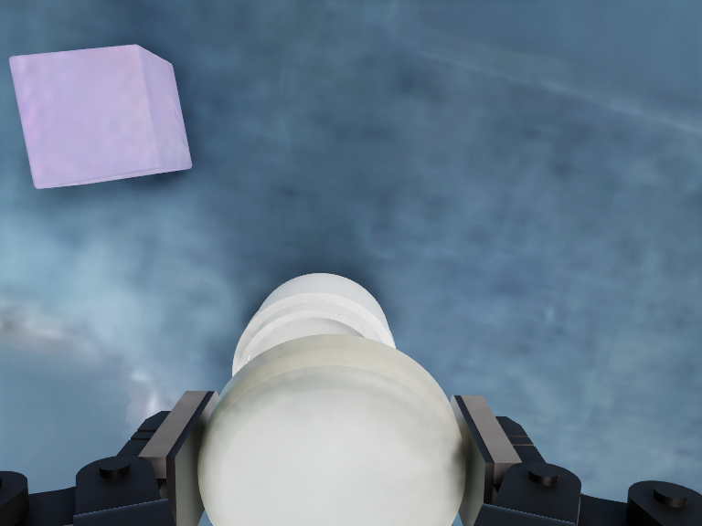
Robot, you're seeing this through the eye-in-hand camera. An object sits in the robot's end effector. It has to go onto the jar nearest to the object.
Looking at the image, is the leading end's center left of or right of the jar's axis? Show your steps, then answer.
Leading end at [333, 449], jar at [314, 387]
Gap along the axis ≈ 38.5 mm
Pushed straight on, it lands at [336, 388]
Its miss has a component of 21.6 px right
Scale that way ≈ 3.6 px/mm
Offset = 21.6 / 3.6 = 6.0 mm
So: right

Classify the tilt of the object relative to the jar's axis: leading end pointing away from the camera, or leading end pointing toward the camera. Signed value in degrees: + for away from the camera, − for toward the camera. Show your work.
Leading end at [333, 449]
10 mm back along its center line: [331, 476]
If it were straight, that would be at [332, 471]
The difference has a component of 5.7 px away from the camera
At about 4.58 px/mm, that's 5.7 / 4.58 = 1.2 mm
Its rear end leans asin(1.2 / 10) = 7° that way, so its leading end points toward the camera
So: -7

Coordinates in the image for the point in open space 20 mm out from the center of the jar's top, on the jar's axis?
[310, 415]

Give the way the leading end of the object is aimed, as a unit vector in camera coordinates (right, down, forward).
[0.00, -0.28, 0.96]
